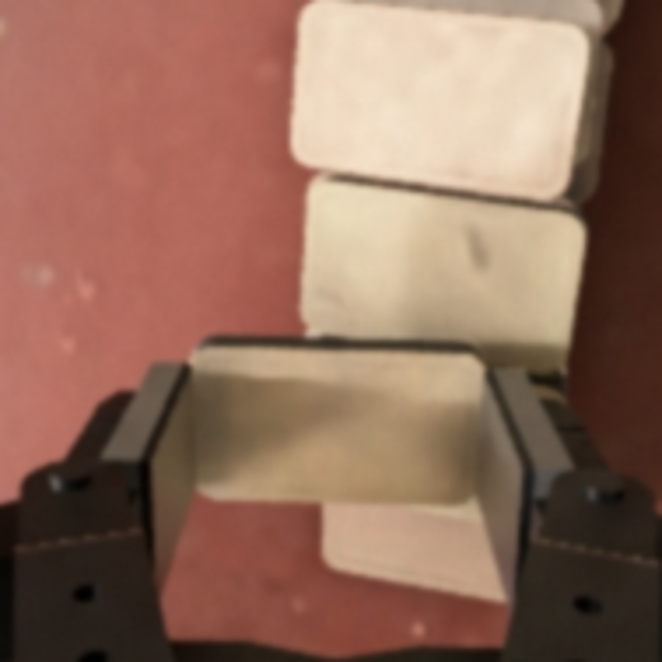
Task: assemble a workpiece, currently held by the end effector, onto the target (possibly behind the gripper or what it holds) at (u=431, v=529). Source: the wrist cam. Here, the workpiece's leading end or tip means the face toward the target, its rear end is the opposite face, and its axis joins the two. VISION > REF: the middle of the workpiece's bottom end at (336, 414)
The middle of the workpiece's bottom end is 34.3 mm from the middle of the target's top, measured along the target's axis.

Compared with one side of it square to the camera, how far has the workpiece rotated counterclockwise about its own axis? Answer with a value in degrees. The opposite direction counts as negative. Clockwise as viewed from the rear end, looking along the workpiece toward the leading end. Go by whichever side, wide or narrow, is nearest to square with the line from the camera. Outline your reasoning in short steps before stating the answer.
Across its leading end, its midline runs from (195, 410) to (478, 418)
Square to the camera, that would run from (195, 412) to (478, 416)
So it's rolled about 1° clockwise
Answer: -1

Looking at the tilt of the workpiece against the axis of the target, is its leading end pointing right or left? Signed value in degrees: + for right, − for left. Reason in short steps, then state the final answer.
Leading end at (336, 414)
10 mm back along its center line: (336, 446)
If it were straight, that would be at (319, 441)
The difference has a component of 17.2 px right
At about 6.33 px/mm, that's 17.2 / 6.33 = 2.7 mm
Its rear end leans asin(2.7 / 10) = 16° that way, so its leading end points left
Answer: -16

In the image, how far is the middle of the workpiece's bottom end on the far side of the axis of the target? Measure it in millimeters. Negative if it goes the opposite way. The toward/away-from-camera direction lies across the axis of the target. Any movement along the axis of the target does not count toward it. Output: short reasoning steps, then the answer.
Leading end at (336, 414), target at (431, 529)
Gap along the axis ≈ 34.3 mm
Pushed straight on, it lands at (382, 342)
Its miss has a component of 148.2 px toward the camera
Scale that way ≈ 4.29 px/mm
Offset = 148.2 / 4.29 = 34.5 mm
Answer: -34.5

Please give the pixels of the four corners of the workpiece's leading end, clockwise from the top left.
(193, 333), (485, 341), (472, 490), (197, 482)

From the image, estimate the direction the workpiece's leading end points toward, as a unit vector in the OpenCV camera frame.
[0.02, -0.33, 0.95]
